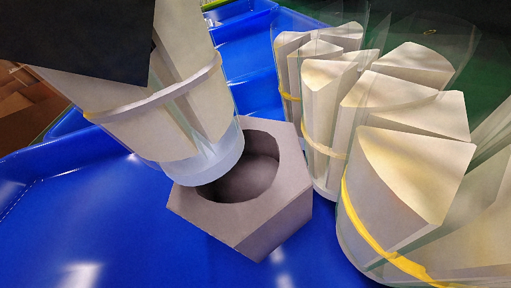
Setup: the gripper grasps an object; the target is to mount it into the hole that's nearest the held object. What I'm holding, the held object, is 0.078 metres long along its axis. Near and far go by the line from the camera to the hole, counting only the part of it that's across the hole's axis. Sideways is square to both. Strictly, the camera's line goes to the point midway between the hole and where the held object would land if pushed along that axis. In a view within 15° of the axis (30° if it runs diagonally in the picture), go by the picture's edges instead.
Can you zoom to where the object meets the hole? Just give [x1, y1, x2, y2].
[80, 10, 330, 260]
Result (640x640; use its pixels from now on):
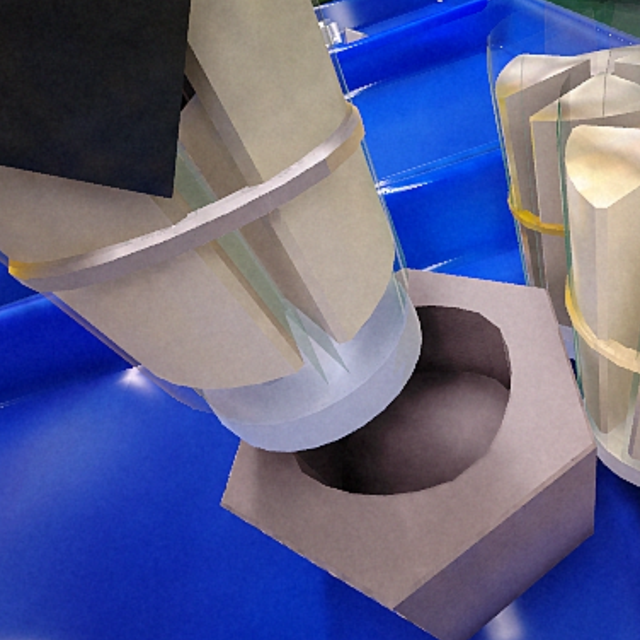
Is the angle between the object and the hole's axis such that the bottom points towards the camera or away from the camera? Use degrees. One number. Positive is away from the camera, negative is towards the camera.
-1.4
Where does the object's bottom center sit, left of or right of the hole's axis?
Left
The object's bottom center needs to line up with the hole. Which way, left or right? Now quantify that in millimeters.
Right, 9.0 mm
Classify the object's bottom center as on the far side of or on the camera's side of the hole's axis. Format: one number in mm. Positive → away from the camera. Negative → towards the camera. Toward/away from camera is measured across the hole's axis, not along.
6.5
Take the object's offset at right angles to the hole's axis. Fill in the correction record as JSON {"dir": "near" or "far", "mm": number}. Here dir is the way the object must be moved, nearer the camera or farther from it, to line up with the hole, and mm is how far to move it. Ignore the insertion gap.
{"dir": "near", "mm": 6.5}
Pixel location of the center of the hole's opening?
x=399, y=384
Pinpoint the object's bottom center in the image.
x=326, y=363
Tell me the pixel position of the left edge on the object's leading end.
x=230, y=419
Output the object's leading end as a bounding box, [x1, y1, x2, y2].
[229, 294, 424, 455]
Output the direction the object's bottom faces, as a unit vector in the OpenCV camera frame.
[0.23, 0.67, 0.70]
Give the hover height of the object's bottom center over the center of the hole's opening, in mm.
8.1 mm
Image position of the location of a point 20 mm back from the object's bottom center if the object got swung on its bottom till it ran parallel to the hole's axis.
x=266, y=277
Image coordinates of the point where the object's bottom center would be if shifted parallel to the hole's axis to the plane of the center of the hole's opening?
x=344, y=389
